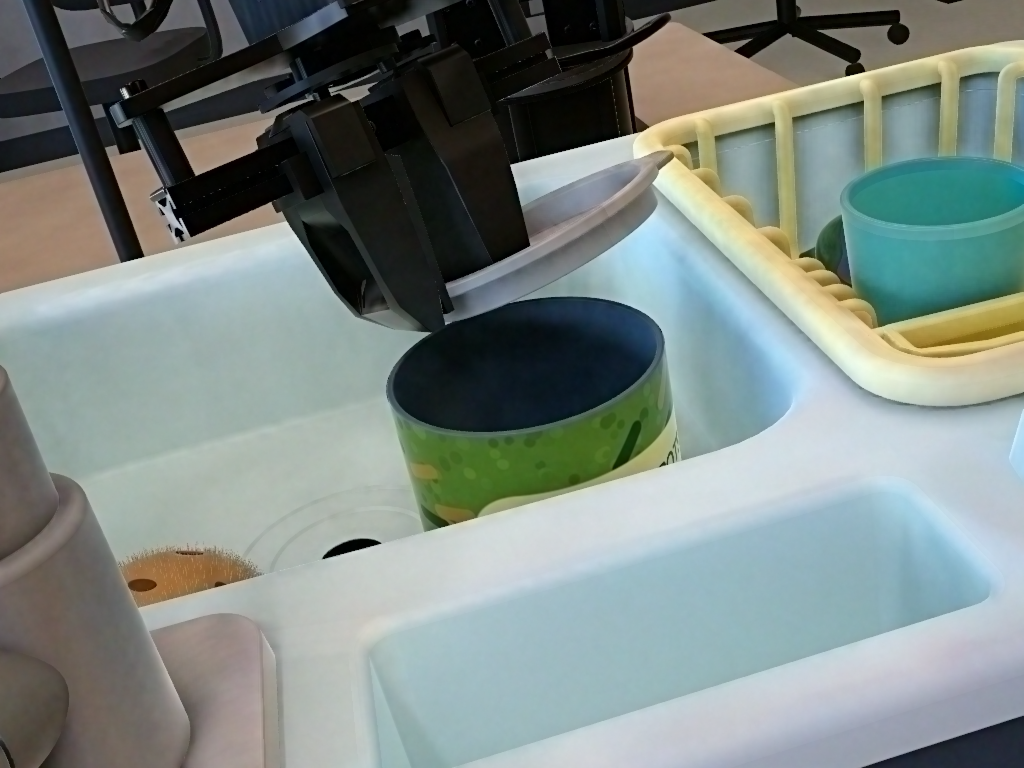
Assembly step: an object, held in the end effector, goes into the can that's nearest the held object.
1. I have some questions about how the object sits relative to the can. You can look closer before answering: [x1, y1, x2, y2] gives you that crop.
[250, 30, 840, 620]
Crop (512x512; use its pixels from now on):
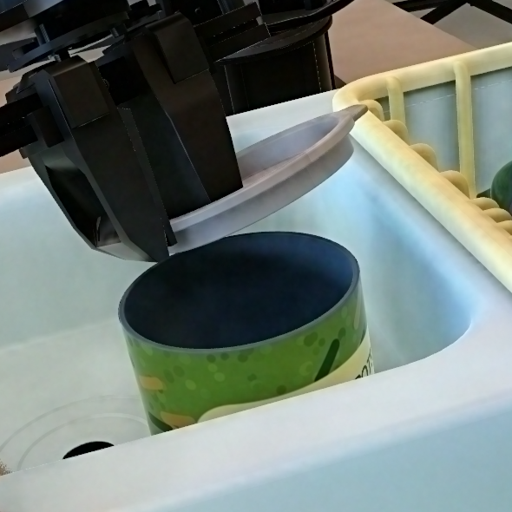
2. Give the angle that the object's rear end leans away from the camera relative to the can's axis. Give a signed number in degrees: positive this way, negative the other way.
12
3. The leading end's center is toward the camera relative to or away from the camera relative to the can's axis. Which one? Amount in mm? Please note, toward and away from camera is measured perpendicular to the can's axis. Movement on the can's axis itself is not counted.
away, 24 mm
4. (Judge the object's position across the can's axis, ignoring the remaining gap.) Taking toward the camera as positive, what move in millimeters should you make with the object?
24 mm
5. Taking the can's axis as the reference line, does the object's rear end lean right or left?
left
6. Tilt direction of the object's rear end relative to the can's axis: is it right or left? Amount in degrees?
left, 16 deg
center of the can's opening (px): (237, 285)
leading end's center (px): (256, 199)
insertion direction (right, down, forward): [0.18, 0.86, 0.48]
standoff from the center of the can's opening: 13 mm
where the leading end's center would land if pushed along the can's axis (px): (263, 240)
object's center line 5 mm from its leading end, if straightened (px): (253, 182)
